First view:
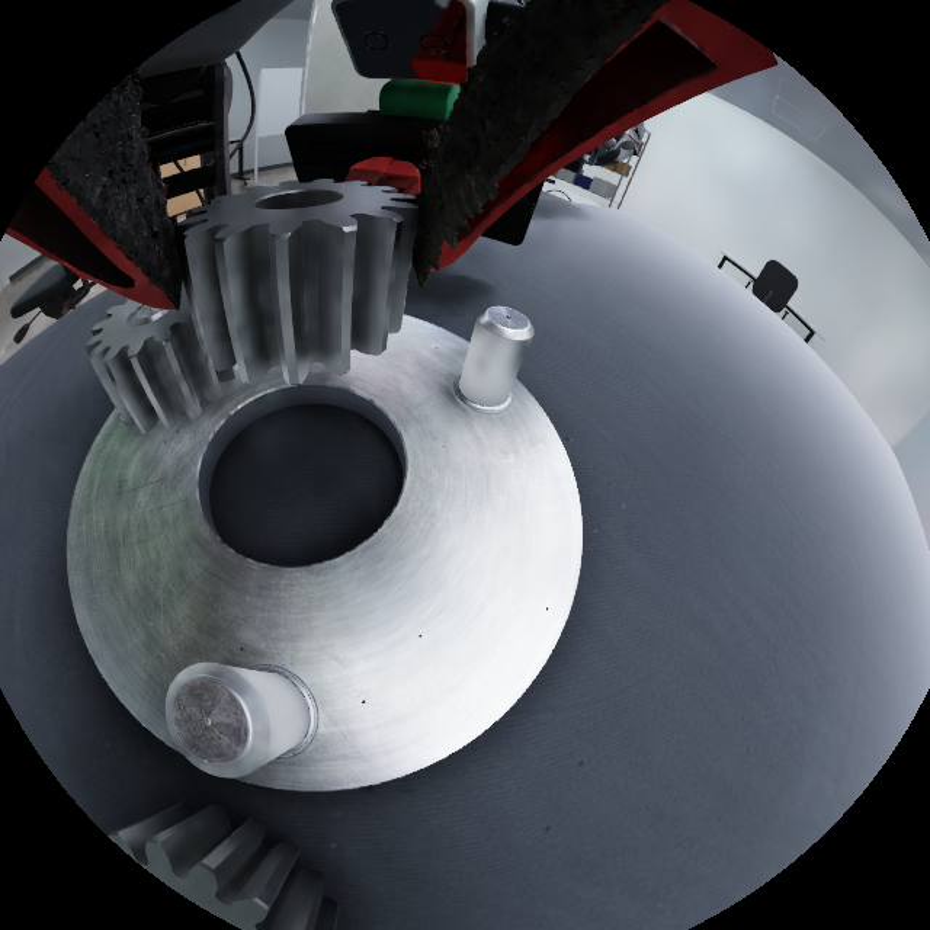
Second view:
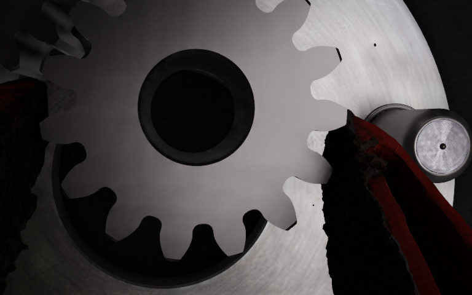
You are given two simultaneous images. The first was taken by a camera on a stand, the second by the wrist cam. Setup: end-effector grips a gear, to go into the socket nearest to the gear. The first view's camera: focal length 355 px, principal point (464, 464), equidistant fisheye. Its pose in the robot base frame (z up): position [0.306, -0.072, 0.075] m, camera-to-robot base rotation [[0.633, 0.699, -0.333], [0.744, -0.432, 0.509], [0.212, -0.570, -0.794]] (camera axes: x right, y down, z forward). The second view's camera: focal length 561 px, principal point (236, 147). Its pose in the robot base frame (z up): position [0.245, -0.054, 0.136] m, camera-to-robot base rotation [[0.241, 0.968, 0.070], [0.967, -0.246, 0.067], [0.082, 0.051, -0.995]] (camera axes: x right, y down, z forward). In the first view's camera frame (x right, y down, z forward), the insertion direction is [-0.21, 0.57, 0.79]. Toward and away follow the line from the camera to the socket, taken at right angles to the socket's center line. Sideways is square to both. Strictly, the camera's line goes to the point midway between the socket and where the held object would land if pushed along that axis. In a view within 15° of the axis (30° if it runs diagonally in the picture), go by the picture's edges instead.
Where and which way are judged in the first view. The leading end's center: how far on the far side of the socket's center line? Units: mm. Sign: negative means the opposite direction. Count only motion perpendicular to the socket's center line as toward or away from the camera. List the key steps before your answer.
Leading end at (300, 318), socket at (297, 458)
Gap along the axis ≈ 26.9 mm
Pushed straight in, it lands at (311, 408)
Its miss has a component of 45.8 px further from the camera
Scale that way ≈ 3.11 px/mm
Offset = 45.8 / 3.11 = 14.7 mm
Answer: +14.7

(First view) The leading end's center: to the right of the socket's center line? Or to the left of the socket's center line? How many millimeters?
6.0 mm right

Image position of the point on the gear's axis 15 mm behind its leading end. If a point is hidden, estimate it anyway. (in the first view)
(297, 250)

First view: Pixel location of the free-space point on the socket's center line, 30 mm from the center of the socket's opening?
(272, 353)

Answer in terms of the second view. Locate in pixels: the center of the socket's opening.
(165, 176)

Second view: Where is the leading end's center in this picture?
(192, 110)

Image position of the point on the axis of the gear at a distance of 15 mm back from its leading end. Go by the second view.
(194, 109)

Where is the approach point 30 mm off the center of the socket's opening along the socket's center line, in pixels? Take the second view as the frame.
(157, 194)

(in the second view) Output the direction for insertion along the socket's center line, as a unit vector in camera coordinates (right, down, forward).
[-0.08, -0.05, 1.00]

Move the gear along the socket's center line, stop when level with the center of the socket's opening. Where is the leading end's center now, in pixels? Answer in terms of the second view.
(192, 112)
